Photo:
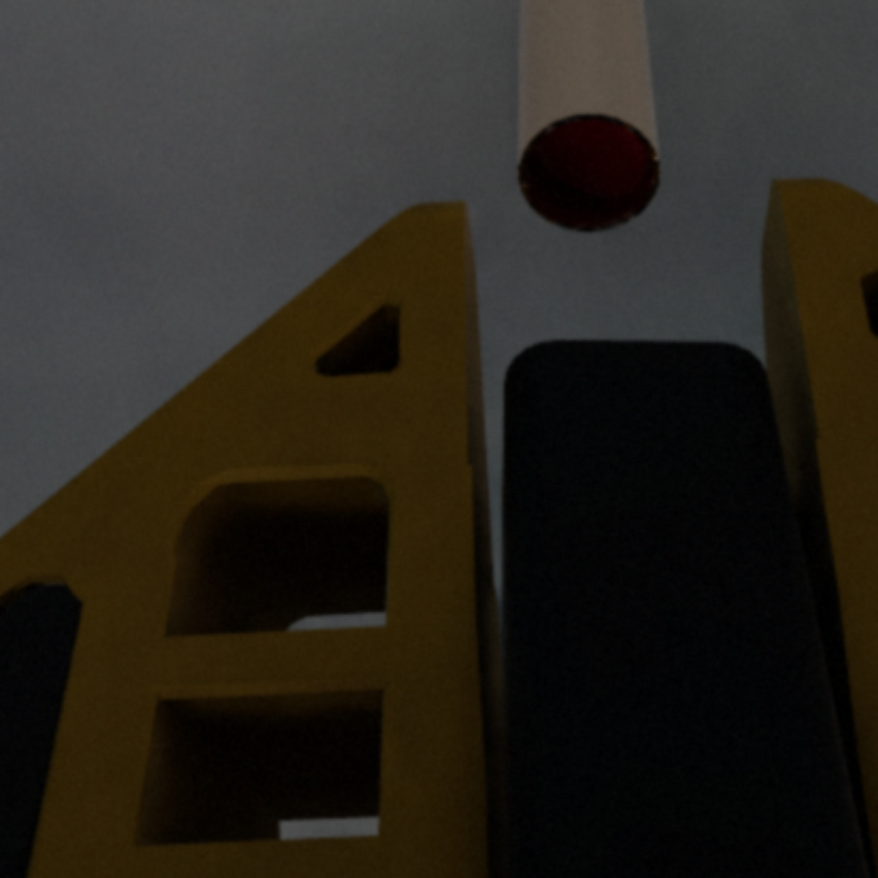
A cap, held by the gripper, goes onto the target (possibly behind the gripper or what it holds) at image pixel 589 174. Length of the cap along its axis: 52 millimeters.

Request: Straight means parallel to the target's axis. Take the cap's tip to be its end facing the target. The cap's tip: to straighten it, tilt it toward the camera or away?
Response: Toward, by 2°.
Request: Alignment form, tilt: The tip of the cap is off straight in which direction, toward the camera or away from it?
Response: The tip is off straight by 2° away from the camera.
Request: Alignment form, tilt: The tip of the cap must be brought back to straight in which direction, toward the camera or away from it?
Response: The tip must be brought back 2° toward the camera.
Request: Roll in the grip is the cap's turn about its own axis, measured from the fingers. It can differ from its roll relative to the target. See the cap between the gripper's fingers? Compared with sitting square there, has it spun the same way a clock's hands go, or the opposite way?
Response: It has spun the same way as a clock's hands, by 4°.
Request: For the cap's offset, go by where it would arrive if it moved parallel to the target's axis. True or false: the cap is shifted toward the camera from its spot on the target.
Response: False
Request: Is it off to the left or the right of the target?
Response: right
